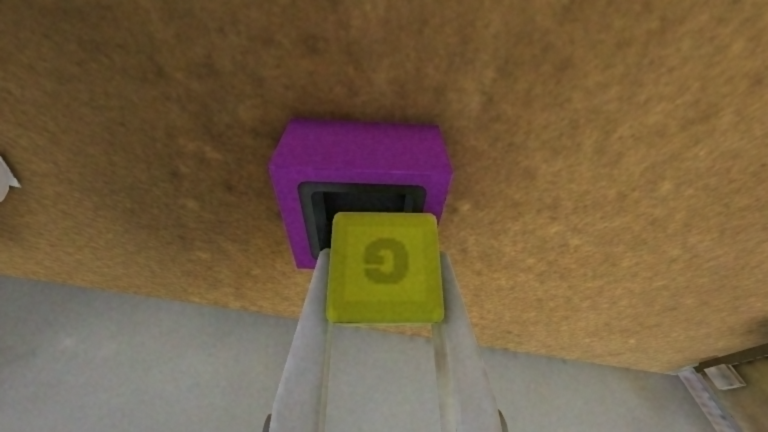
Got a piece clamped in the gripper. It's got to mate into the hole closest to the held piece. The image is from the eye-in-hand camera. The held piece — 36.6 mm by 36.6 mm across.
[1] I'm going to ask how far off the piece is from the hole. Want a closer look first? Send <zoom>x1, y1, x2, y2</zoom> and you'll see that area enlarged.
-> <zoom>240, 90, 500, 350</zoom>
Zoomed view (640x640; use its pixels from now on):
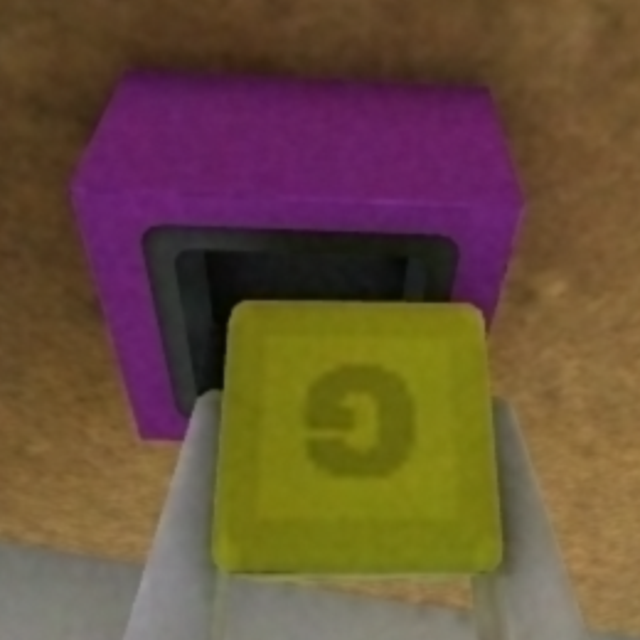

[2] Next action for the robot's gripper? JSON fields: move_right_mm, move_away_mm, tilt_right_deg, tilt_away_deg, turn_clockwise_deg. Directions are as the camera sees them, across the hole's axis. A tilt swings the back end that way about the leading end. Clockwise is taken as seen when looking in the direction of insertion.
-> {"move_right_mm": -8.9, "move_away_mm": 8.5, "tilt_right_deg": -1, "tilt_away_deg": -22, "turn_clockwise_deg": 1}
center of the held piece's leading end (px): (353, 340)
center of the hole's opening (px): (301, 340)
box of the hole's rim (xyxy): [171, 248, 430, 411]
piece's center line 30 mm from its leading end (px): (353, 530)
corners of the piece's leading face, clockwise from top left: (230, 294), (484, 297), (444, 375), (254, 373)
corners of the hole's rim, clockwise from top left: (171, 248), (430, 257), (403, 411), (198, 406)
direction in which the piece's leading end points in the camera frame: [0.00, -0.92, 0.39]
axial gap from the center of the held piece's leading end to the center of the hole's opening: 7.7 mm
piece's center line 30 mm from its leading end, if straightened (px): (355, 505)
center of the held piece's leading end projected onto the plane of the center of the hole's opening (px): (353, 308)
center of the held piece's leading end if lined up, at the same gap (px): (299, 372)
